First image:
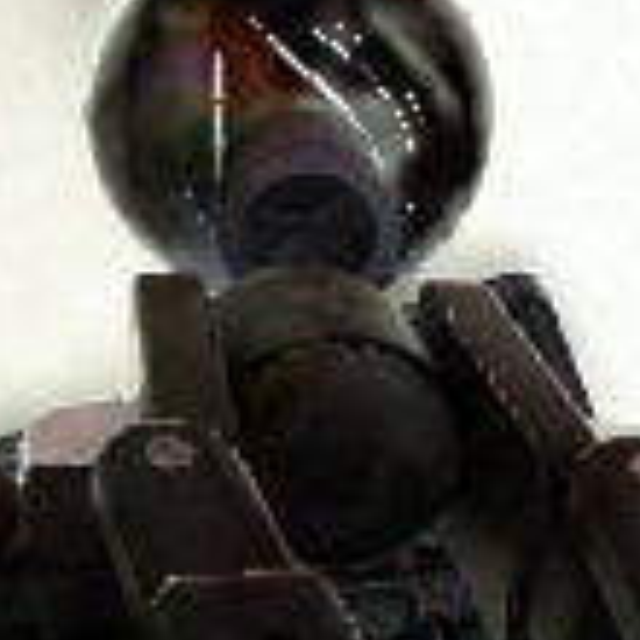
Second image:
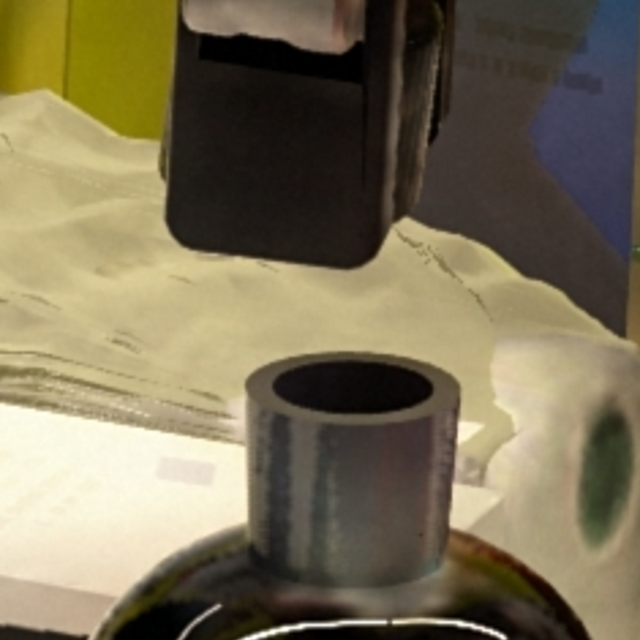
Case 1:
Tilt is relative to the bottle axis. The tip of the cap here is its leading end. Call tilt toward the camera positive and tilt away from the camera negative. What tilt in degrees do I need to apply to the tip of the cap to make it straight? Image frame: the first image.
+5°

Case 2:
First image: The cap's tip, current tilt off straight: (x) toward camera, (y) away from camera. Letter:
y

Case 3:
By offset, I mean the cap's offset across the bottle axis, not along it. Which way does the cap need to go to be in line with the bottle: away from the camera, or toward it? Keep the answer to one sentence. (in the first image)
It needs to go toward the camera.

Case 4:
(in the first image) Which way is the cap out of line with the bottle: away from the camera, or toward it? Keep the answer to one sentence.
It is out of line away from the camera.

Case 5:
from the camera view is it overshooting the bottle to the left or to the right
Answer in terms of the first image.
to the left

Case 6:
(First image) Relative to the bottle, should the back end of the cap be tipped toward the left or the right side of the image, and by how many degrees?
Toward the left side, 7 degrees

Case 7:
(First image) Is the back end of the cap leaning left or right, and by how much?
Right, 7°

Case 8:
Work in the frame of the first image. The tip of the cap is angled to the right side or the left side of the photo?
It is angled to the left side.
